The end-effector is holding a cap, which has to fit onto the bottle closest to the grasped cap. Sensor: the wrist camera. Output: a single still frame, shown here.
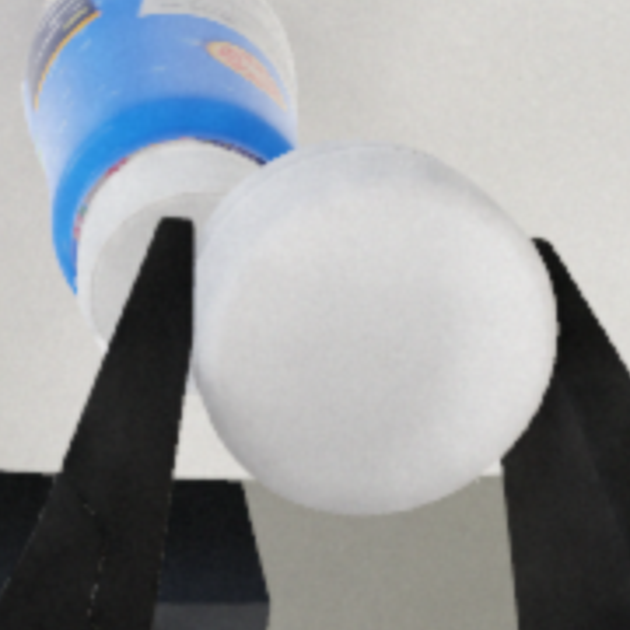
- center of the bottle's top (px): [199, 295]
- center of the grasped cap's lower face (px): [347, 298]
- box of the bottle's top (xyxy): [83, 186, 313, 395]
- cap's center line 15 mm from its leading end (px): [377, 343]
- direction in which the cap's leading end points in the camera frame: [-0.20, -0.12, 0.97]
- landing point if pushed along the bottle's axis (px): [317, 238]
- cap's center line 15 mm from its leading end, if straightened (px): [377, 355]
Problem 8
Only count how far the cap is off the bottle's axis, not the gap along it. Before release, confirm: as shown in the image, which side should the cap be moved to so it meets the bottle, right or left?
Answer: Left
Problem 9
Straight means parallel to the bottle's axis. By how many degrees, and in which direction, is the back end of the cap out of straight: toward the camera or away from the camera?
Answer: 6°, toward the camera
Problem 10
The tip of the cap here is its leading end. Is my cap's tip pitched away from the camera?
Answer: Yes.
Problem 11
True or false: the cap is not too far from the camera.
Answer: True
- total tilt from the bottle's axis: 6°
